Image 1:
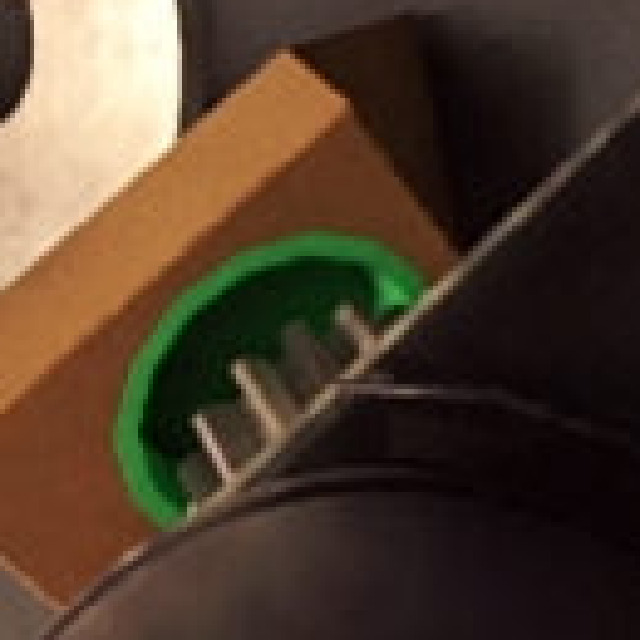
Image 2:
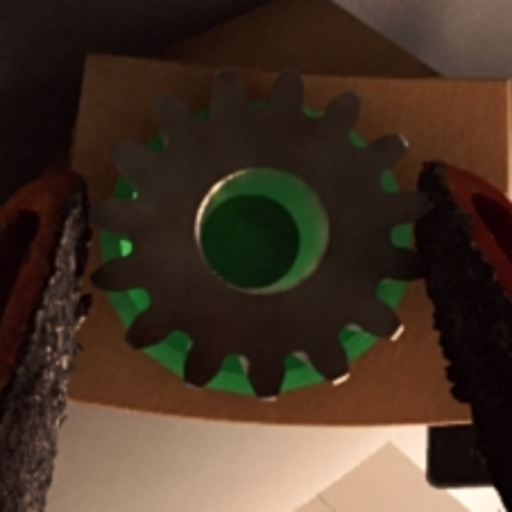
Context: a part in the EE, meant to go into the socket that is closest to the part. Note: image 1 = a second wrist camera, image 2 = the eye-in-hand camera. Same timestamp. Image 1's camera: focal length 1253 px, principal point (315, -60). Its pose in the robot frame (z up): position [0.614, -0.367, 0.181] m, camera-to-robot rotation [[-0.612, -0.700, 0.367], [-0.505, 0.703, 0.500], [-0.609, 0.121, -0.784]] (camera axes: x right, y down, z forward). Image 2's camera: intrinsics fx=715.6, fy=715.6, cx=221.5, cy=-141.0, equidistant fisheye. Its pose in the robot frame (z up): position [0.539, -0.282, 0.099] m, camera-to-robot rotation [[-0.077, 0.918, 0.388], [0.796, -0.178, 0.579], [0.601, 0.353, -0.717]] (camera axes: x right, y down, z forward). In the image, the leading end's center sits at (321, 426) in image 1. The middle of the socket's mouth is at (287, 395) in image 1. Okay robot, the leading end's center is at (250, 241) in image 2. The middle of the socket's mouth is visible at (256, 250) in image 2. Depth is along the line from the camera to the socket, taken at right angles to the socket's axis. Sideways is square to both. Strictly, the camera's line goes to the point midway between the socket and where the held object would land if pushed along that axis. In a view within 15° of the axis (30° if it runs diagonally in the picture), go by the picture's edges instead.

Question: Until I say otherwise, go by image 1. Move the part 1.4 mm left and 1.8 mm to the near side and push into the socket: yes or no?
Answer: No. Swing the part's rear end 8.0° to the near side, pivoting on its leading end. Then make that move, and guide it straight in.
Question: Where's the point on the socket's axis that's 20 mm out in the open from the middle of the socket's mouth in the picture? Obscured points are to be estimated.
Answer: (348, 484)
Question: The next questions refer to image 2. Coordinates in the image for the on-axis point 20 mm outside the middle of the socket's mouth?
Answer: (258, 262)
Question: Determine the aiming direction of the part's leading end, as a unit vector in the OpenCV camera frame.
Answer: [-0.02, 0.55, 0.83]
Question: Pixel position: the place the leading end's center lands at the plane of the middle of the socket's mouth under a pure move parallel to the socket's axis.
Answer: (249, 238)
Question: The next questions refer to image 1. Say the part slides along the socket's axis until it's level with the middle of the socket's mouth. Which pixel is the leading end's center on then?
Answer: (301, 397)
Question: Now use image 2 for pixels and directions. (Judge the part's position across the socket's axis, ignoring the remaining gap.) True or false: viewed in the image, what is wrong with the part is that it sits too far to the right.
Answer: False
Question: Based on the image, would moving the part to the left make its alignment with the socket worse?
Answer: Yes
